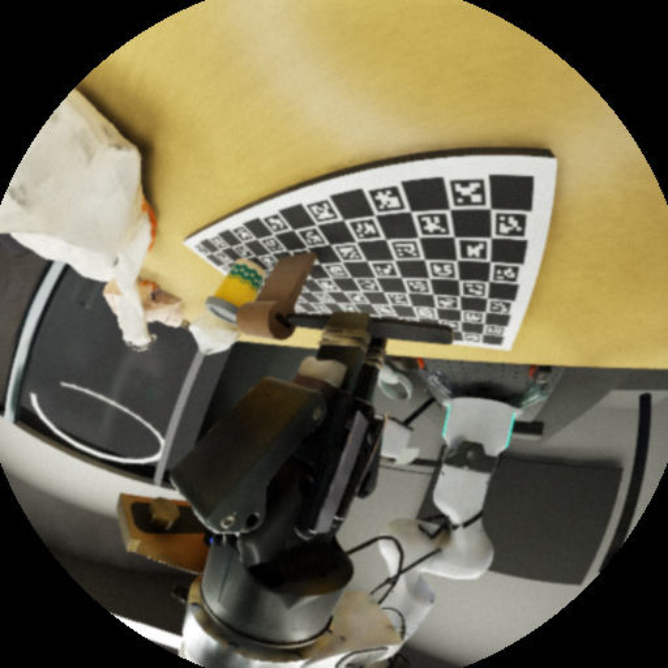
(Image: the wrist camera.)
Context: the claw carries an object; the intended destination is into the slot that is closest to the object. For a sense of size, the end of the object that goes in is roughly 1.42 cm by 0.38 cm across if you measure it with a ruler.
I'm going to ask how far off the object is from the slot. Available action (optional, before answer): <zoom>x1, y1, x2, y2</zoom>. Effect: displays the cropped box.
<zoom>240, 250, 380, 390</zoom>
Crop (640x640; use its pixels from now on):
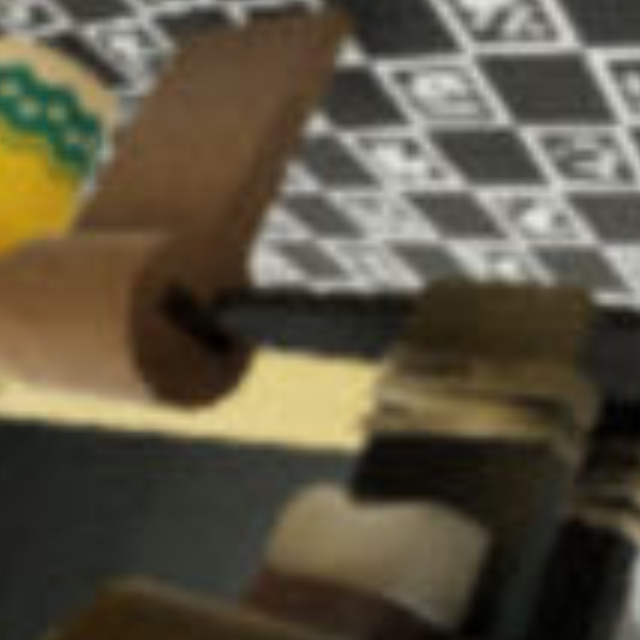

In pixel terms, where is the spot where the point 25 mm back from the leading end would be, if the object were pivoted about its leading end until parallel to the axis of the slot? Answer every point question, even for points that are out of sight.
(356,326)

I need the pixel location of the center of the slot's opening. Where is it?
(197,321)

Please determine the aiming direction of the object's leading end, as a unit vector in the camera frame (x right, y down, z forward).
[-0.79, -0.10, 0.61]

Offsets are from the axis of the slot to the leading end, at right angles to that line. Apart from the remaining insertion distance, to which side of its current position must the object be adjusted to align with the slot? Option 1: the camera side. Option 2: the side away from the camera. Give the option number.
1

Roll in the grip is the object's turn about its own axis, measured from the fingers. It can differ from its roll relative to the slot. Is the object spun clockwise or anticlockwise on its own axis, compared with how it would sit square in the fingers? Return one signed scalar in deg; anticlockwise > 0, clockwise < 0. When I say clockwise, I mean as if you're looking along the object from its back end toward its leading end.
-5

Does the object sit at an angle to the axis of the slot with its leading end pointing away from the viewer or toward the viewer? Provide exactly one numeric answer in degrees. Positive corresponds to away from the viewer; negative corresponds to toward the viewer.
0

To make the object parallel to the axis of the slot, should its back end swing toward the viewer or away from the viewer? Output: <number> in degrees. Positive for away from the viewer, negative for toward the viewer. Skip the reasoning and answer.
0

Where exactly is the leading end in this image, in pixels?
(229,318)

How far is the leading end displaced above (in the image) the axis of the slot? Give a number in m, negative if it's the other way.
0.0008

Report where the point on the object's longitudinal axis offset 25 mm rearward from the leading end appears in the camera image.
(356,330)

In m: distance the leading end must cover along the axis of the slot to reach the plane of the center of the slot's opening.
0.0014 m

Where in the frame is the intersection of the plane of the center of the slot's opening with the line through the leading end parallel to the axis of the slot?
(223,317)
